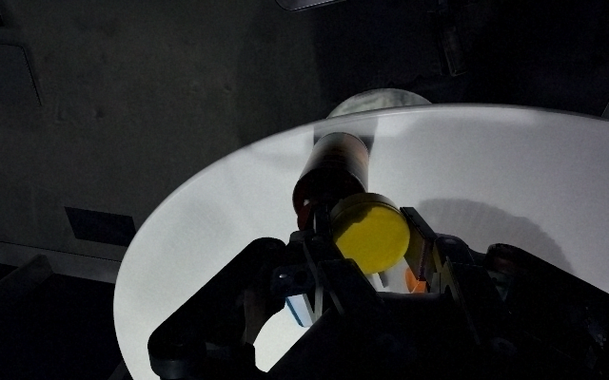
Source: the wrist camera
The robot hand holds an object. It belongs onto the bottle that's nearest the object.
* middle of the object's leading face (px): (364, 226)
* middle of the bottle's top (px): (324, 224)
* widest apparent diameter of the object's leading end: 77 px
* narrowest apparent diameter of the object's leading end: 64 px
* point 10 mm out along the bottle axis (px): (321, 234)
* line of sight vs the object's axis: 33°
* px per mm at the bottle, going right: 1.7
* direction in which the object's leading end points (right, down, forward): [0.00, -0.41, 0.91]
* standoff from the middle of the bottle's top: 12.5 mm
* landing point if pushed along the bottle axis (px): (364, 214)

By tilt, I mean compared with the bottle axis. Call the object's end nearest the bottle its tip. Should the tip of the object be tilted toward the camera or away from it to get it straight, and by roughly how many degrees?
Toward the camera, 4°

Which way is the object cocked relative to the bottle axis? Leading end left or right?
left

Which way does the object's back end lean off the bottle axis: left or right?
right

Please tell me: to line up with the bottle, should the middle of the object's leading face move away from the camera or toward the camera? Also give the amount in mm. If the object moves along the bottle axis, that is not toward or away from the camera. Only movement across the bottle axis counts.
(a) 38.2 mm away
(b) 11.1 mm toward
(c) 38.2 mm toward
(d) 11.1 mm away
d

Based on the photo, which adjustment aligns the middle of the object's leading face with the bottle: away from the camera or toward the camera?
away
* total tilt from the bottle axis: 11°
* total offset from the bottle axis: 24.5 mm
